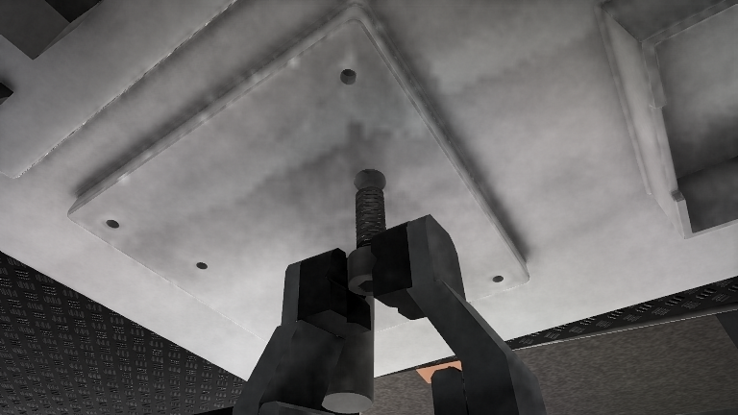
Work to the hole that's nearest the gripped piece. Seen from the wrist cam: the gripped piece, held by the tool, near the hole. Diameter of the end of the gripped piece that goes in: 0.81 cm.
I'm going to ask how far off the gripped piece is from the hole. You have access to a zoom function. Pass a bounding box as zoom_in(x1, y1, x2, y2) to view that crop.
zoom_in(270, 130, 450, 310)
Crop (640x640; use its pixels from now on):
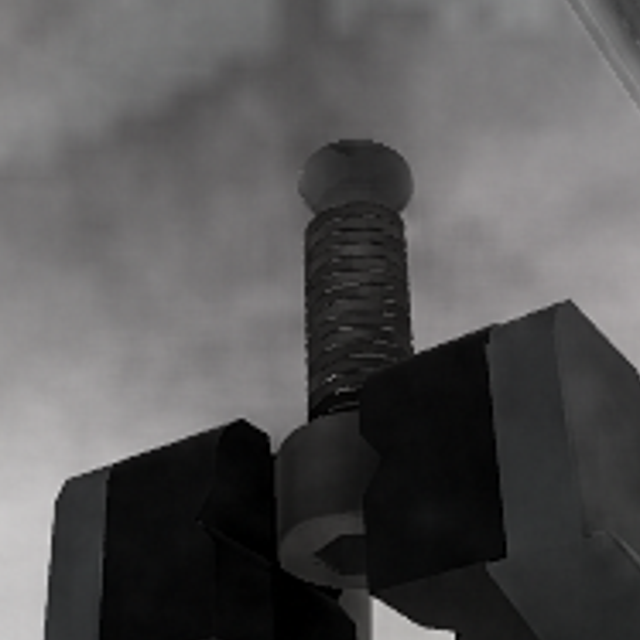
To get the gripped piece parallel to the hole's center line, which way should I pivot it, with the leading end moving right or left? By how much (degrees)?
3 degrees right
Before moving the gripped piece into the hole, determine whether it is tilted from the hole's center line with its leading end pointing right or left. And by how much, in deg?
3 degrees left
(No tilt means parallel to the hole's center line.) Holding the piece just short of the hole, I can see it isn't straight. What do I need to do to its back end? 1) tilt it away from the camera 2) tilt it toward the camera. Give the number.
2
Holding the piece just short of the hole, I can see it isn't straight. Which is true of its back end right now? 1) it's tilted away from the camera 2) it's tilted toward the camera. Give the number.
1
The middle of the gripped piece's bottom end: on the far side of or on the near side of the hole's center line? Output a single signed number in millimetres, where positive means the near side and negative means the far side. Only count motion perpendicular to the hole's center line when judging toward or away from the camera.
-3.5
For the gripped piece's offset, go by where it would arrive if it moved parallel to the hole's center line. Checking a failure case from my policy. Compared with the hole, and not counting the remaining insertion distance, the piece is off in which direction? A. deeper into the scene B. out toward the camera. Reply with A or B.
A
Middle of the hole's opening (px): (356, 185)
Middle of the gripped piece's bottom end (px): (354, 229)
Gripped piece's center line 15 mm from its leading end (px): (361, 389)
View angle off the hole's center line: 40 degrees
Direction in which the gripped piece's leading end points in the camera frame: [-0.04, -0.81, 0.58]
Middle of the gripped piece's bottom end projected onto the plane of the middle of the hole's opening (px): (354, 218)
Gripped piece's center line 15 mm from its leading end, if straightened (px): (351, 366)
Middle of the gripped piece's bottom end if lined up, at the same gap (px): (356, 196)
